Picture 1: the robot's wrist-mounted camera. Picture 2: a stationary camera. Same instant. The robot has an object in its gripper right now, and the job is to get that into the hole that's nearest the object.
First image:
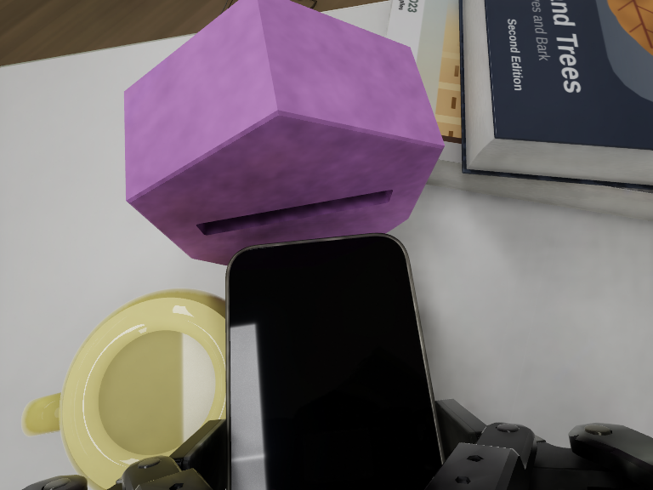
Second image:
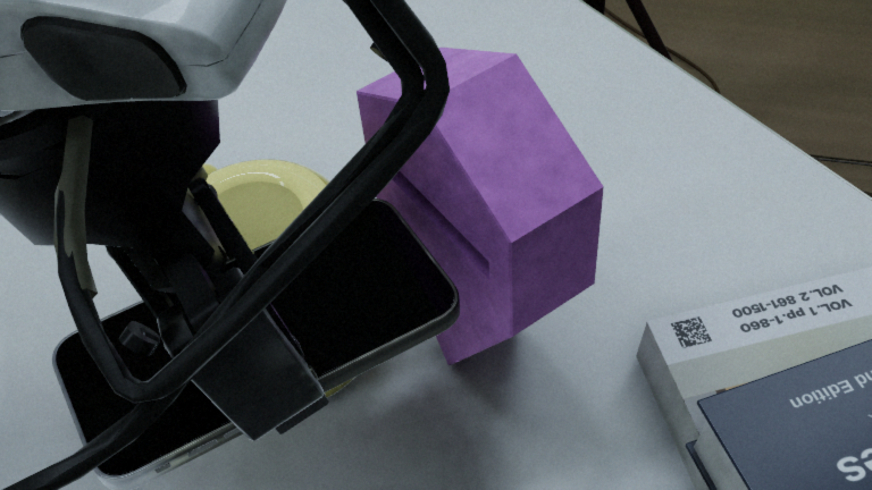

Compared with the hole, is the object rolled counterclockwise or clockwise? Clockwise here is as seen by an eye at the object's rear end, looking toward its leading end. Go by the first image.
counterclockwise
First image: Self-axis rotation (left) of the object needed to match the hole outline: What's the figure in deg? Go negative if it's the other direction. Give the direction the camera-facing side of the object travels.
-2
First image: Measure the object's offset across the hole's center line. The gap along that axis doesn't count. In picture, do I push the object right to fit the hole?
No
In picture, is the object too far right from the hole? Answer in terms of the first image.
Yes
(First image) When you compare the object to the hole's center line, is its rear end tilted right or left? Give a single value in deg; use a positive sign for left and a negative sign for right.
6
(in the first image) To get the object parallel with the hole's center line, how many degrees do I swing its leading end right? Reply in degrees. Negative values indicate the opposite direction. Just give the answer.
-6
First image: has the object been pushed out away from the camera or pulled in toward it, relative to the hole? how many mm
pushed out away from the camera, 13 mm
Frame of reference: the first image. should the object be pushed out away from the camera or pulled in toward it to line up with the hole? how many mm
pulled in toward the camera, 13 mm
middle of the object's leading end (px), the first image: (315, 241)
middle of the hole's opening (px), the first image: (297, 213)
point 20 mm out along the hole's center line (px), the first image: (305, 261)
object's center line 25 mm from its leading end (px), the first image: (320, 301)
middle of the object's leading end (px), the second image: (425, 251)
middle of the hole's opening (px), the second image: (432, 212)
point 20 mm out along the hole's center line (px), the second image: (391, 236)
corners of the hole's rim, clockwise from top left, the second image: (379, 150), (488, 261), (489, 280), (382, 169)
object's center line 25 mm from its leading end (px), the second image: (370, 277)
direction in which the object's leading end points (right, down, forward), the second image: [0.87, -0.42, 0.28]
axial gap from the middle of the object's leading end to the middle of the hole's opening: 8 mm
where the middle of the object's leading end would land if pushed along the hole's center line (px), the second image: (441, 241)
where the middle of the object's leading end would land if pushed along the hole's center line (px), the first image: (311, 223)
